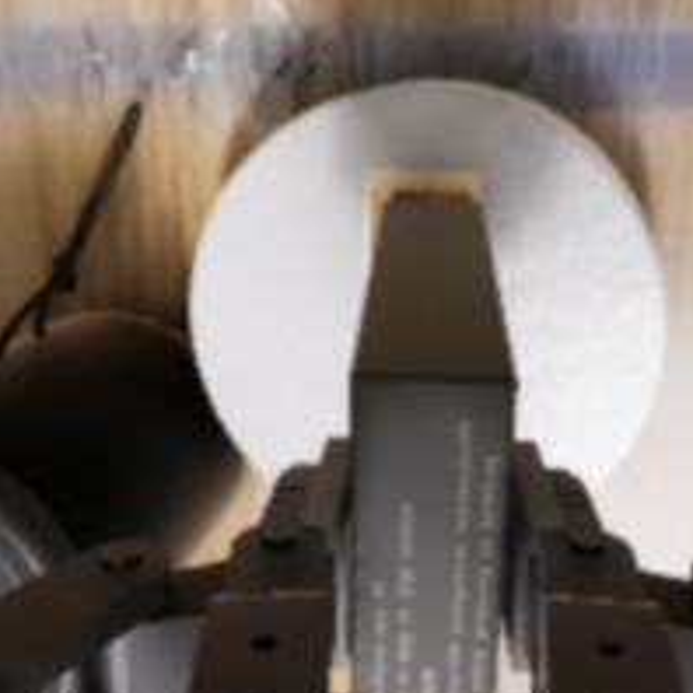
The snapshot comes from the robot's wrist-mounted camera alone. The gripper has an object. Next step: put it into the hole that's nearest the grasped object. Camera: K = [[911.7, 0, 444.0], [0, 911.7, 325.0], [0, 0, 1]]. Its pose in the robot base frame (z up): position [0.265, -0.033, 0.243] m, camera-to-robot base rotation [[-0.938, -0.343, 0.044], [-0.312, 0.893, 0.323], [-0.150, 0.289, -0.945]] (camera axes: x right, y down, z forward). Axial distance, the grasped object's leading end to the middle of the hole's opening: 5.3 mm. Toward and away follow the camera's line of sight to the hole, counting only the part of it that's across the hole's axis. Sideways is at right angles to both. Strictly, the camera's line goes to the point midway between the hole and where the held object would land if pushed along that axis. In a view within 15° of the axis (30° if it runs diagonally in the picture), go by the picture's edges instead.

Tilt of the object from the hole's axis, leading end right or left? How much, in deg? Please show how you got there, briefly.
Leading end at (428, 342)
50 mm back along its center line: (427, 447)
If it were straight, that would be at (384, 424)
The difference has a component of 49.5 px right
At about 5.32 px/mm, that's 49.5 / 5.32 = 9.3 mm
Its tail end leans asin(9.3 / 50) = 11° that way, so its leading end points left
Answer: Left, 11 deg

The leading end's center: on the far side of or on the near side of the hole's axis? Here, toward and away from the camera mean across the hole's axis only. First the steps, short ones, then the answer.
Leading end at (428, 342), hole at (420, 335)
Gap along the axis ≈ 5.3 mm
Pushed straight in, it lands at (432, 335)
Its miss has a component of 5.9 px to the near side
Scale that way ≈ 3.83 px/mm
Offset = 5.9 / 3.83 = 1.5 mm
Answer: Near side

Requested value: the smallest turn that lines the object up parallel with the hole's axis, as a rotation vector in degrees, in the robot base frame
[2, 11, 0]

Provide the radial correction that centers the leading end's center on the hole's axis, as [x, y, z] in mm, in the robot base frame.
[2.9, 1.1, 0.0]

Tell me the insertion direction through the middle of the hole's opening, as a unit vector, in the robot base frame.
[0.00, 0.00, -1.00]

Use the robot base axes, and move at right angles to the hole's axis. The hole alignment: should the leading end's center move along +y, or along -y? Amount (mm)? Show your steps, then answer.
Move right ≈ -2.6 mm, along [-0.99, 0.17, 0.00]
Move to the far side ≈ 1.5 mm, along [0.17, 0.99, 0.00]
y: -2.6 × 0.17 + 1.5 × 0.99 = 1.0 mm
Answer: +y, 1.0 mm
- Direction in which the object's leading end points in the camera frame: [-0.01, -0.38, 0.93]
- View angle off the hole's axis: 20 deg
